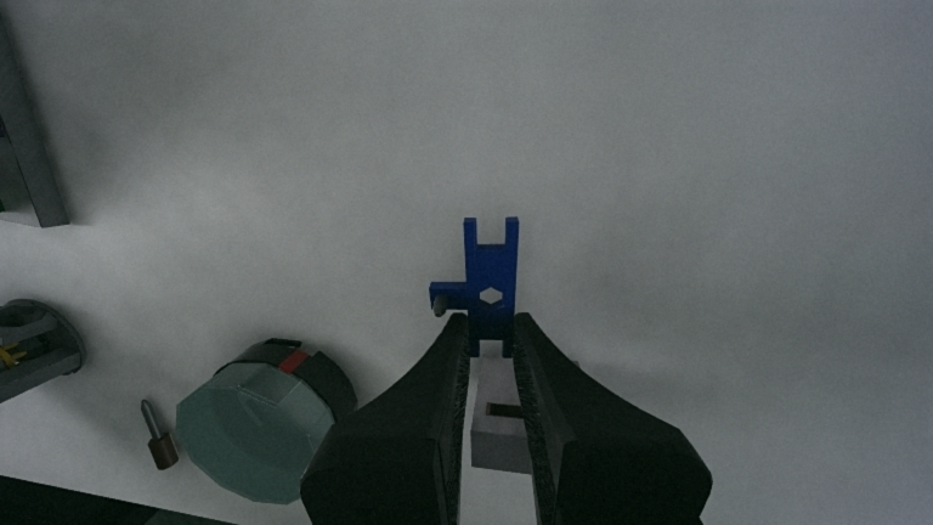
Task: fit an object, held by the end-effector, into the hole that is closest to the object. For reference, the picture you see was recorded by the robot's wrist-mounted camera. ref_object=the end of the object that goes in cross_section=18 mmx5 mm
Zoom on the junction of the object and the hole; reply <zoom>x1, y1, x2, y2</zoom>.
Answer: <zoom>370, 180, 630, 440</zoom>
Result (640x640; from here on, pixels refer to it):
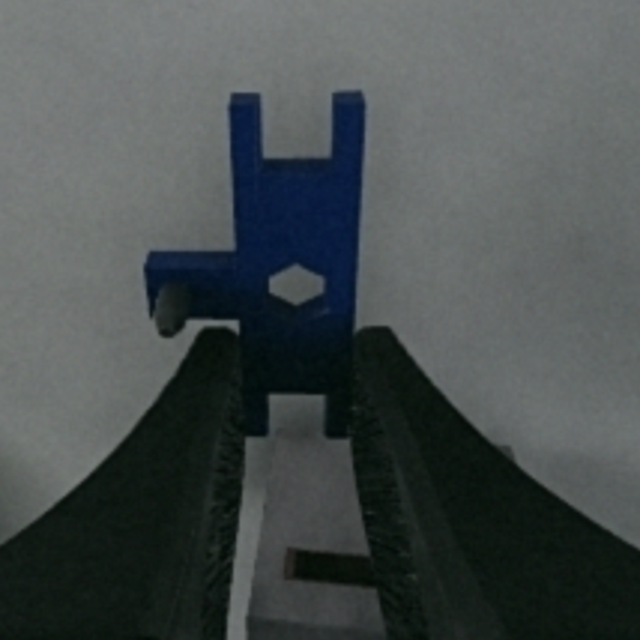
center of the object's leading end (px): (296, 428)
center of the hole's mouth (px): (347, 569)
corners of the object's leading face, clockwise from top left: (245, 416), (346, 418), (348, 440), (244, 438)
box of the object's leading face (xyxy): [244, 416, 348, 440]
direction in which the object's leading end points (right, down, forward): [0.04, 0.87, 0.50]
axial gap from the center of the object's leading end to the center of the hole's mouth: 26.3 mm
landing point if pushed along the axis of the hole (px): (295, 546)

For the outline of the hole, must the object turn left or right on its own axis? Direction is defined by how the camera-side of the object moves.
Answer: left

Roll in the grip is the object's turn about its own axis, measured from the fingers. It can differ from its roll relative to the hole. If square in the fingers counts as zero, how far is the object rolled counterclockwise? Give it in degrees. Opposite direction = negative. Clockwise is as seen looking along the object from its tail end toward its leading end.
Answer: -1

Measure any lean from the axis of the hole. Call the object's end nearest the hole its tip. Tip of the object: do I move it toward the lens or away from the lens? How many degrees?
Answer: Toward the lens, 11°

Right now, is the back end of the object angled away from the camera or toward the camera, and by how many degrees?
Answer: Toward the camera, 11 degrees

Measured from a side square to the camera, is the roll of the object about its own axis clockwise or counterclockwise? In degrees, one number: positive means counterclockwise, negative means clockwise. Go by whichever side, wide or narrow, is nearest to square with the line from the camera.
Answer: +1

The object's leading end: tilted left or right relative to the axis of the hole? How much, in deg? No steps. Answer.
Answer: 0°

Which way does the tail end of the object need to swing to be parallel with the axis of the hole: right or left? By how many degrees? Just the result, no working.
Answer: 0°

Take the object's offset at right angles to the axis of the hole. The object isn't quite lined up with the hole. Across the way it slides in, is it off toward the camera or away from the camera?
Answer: away

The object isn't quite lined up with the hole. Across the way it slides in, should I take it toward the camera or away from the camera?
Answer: toward
